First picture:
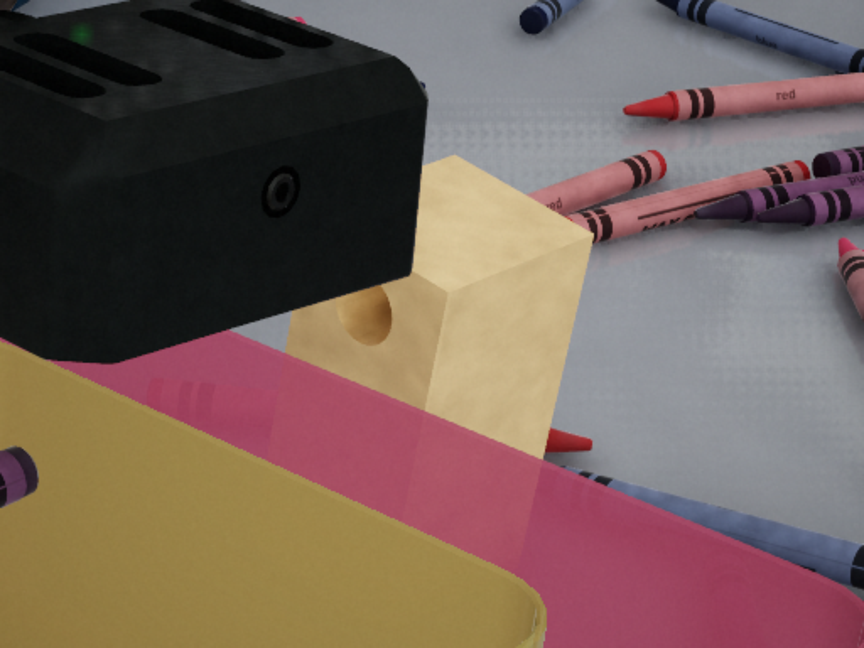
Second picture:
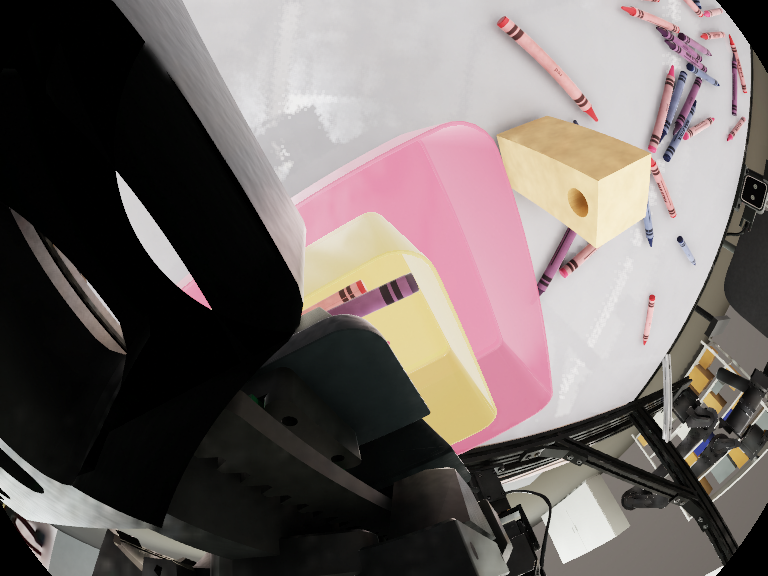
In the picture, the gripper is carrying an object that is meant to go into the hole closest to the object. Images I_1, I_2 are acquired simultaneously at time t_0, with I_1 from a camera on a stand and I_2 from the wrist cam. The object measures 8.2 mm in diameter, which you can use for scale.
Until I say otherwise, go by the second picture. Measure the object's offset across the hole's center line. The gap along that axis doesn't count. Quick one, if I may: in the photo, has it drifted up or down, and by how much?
Up, 2.1 mm
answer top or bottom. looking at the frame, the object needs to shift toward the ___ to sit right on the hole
bottom
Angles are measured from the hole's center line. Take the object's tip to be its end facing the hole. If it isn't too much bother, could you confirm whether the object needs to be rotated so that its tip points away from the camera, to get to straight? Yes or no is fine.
Yes
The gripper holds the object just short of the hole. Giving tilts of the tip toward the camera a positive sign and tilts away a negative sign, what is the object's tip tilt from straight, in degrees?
+1.6°
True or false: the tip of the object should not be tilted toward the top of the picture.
False
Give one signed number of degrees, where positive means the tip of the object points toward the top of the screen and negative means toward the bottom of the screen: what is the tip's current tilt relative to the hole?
-2.3
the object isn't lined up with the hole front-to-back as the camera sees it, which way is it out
back, away from the camera
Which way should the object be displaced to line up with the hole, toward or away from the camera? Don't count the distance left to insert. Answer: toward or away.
toward
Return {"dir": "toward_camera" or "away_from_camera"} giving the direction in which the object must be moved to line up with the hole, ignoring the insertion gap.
{"dir": "toward_camera"}
